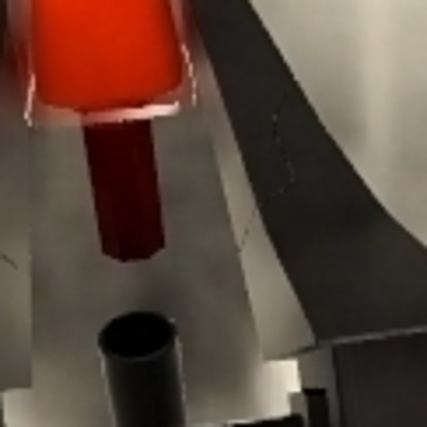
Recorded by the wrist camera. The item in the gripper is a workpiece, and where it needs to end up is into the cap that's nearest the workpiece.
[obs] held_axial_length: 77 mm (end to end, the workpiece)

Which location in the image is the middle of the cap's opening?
(137,335)
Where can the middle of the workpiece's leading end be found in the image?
(133,242)
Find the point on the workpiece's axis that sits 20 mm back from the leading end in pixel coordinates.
(120,150)
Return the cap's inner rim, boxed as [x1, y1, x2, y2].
[104, 313, 171, 357]
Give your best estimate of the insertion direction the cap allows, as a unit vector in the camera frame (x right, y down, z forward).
[0.13, 0.83, 0.55]
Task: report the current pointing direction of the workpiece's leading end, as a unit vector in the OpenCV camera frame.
[0.12, 0.82, 0.56]
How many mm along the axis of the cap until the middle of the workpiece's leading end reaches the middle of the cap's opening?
24.5 mm
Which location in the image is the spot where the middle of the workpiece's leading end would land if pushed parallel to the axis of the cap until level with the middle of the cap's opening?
(147,339)
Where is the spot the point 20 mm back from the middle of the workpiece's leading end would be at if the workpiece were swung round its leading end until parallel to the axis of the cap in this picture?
(119,150)
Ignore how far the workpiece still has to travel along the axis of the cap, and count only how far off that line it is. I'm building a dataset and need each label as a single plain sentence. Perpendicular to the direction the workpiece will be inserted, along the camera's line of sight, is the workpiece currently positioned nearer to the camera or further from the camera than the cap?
It is positioned nearer to the camera.
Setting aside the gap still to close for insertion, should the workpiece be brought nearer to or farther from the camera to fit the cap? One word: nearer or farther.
farther
